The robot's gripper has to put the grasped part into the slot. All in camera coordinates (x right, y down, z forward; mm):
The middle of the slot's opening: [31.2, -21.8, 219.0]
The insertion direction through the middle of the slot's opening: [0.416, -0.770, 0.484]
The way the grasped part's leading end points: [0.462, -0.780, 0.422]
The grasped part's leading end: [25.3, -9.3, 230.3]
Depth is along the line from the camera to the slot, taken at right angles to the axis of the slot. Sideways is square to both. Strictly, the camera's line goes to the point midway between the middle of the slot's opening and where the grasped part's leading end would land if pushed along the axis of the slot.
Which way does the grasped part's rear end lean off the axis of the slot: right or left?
left

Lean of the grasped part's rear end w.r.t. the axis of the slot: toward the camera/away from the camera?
away

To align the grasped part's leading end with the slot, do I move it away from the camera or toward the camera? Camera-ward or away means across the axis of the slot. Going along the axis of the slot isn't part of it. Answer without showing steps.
toward

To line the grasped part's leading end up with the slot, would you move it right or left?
right
